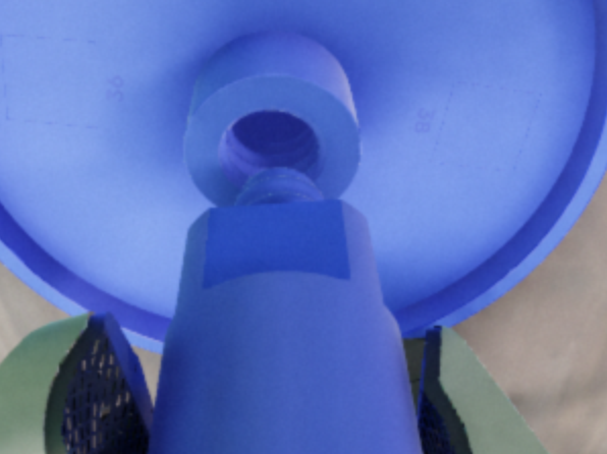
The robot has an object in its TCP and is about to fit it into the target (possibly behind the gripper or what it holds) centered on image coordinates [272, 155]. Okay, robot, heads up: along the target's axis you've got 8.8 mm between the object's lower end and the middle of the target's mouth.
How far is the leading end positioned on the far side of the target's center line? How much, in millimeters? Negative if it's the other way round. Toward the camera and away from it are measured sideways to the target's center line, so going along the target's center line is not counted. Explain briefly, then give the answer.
Leading end at (279, 194), target at (272, 155)
Gap along the axis ≈ 8.8 mm
Pushed straight in, it lands at (278, 173)
Its miss has a component of 17.8 px away from the camera
Scale that way ≈ 3.38 px/mm
Offset = 17.8 / 3.38 = 5.3 mm
Answer: 5.3
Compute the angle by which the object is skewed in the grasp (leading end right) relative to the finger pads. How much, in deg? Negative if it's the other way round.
1
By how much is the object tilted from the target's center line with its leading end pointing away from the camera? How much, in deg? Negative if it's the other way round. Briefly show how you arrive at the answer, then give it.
If it were straight, the object would be seen about 37° from end-on
It's seen about 36° from end-on
Its tail end leans 37 - 36 = 1° toward the camera, so its leading end points away from the camera
Answer: 1
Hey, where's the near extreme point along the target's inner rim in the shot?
(271, 109)
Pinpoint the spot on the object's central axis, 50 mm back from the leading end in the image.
(283, 359)
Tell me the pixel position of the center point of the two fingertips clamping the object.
(281, 348)
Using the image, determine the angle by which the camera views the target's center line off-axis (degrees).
34°
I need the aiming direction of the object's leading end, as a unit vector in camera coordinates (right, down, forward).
[0.02, -0.55, 0.84]
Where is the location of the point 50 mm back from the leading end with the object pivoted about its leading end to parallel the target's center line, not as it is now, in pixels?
(282, 361)
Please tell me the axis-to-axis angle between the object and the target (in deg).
1°
